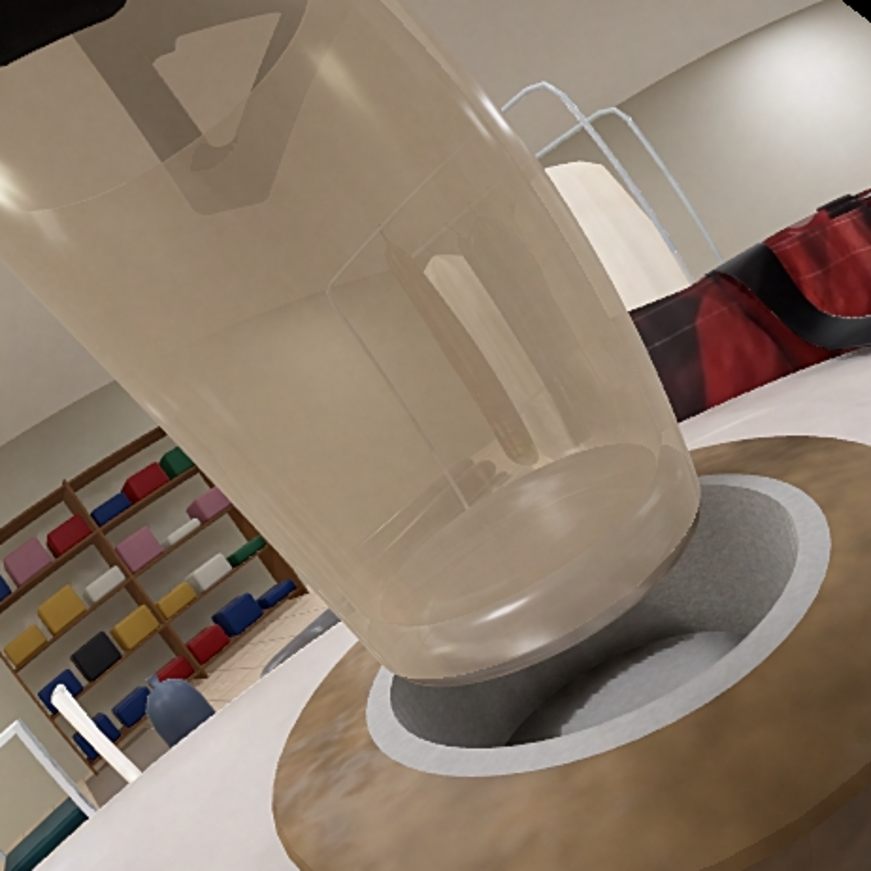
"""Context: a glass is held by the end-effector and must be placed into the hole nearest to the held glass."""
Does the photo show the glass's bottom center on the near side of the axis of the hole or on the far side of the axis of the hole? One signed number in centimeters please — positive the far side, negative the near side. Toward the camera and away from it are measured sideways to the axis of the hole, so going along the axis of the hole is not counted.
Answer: +1.02
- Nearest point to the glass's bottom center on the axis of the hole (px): (575, 579)
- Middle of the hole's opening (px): (580, 589)
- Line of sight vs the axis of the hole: 67°
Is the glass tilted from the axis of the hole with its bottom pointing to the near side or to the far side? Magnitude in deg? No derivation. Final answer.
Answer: Far side, 3°
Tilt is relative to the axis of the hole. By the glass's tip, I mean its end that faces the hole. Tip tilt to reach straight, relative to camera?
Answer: 3° toward the camera.
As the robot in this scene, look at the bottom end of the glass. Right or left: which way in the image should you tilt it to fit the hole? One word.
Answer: left
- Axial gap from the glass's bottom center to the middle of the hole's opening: 0.15 cm
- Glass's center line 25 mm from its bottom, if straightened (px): (451, 419)
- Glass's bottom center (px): (538, 569)
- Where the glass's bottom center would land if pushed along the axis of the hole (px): (543, 578)
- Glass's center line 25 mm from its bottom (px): (445, 423)
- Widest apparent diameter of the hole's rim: 442 px
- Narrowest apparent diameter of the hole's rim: 197 px
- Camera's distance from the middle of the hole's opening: 7.7 cm
